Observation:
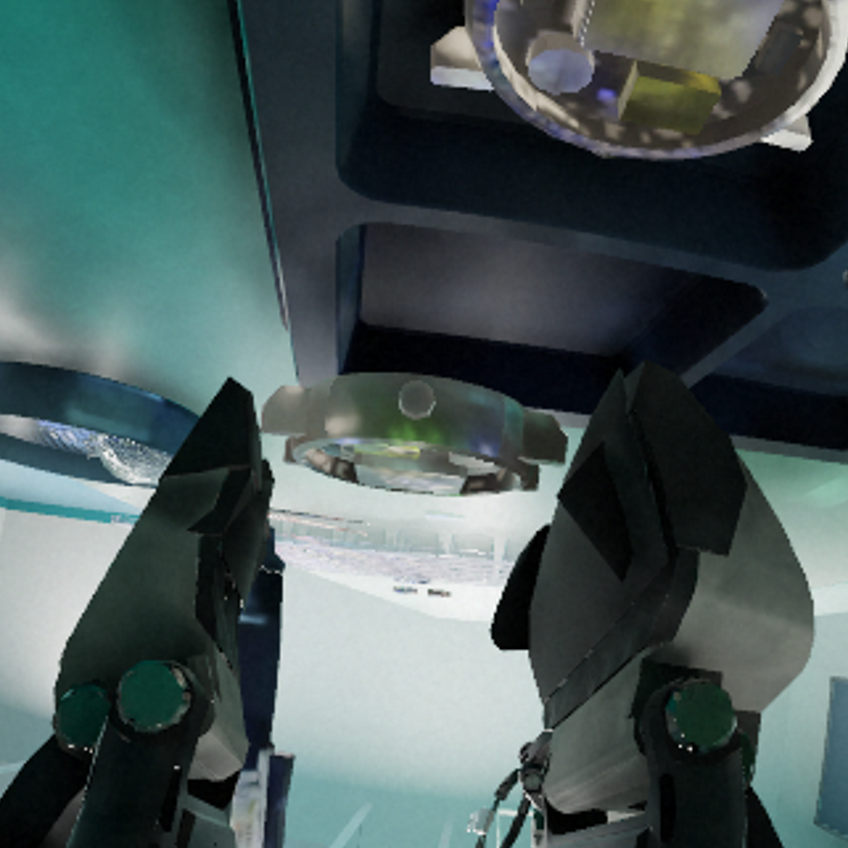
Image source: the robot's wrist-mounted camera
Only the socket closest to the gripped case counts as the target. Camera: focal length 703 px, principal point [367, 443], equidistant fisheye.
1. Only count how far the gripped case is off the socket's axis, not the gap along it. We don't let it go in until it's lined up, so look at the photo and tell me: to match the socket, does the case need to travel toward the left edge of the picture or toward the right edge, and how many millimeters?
Toward the right edge, 16.2 mm
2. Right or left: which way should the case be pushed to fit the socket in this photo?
It should be pushed to the right.
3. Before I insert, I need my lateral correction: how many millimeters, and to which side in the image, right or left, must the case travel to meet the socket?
16.2 mm, right
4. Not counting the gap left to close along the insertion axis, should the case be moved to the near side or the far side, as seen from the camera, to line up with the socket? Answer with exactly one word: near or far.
far
